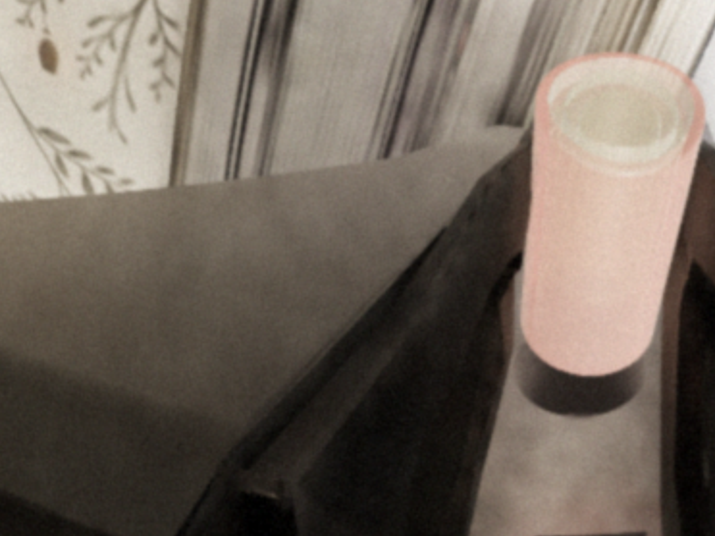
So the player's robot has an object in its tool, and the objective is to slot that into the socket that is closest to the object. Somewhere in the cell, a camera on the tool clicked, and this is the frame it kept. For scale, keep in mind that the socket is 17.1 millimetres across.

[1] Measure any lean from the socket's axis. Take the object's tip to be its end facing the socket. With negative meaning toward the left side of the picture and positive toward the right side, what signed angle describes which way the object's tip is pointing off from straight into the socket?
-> -5°
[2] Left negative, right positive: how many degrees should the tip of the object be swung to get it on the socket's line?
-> 5°
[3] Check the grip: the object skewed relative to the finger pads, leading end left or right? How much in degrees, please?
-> 0 degrees
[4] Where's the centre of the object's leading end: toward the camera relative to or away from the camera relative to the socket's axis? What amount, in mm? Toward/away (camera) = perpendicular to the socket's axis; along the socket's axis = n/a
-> 6.5 mm toward
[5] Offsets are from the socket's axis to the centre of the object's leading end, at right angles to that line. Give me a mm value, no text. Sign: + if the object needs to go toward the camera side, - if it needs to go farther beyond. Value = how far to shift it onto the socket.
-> -6.5
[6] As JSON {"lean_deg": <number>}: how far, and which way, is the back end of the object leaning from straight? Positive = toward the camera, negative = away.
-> {"lean_deg": 13}
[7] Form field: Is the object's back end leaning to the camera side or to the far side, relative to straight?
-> The back end leans 13° to the camera side.
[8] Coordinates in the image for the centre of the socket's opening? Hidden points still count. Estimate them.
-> (580,366)
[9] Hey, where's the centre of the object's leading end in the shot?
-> (587,319)
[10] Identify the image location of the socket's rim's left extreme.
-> (513,366)
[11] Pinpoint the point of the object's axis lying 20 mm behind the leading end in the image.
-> (605,213)
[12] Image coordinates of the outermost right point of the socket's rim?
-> (647,364)
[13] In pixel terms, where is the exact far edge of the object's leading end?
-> (587,266)
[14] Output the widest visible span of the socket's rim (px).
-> 134
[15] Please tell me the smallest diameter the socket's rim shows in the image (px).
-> 96
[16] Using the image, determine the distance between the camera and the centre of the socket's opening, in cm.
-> 12.2 cm
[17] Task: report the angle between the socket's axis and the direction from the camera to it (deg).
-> 41
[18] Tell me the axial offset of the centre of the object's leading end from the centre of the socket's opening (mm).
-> 15.8
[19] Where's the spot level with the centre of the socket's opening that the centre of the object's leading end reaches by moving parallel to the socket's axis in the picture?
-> (588,404)
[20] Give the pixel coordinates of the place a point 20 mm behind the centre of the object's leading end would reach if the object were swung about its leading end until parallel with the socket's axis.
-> (585,182)
